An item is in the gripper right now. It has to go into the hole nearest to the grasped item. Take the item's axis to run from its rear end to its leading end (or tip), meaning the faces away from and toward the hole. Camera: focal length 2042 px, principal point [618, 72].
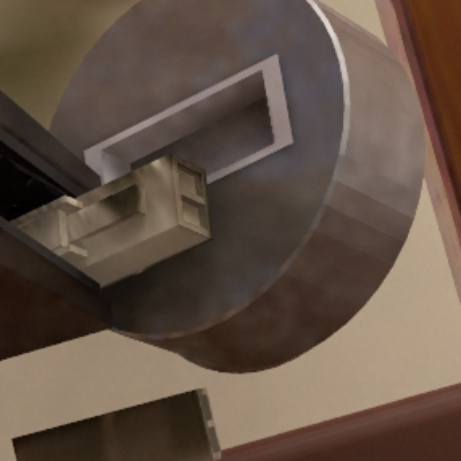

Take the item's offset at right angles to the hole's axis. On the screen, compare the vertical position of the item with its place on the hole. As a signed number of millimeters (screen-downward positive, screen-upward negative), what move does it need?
-15.0 mm

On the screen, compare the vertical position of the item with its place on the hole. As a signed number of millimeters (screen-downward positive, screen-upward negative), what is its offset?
+15.0 mm

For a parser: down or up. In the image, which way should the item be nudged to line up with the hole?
up
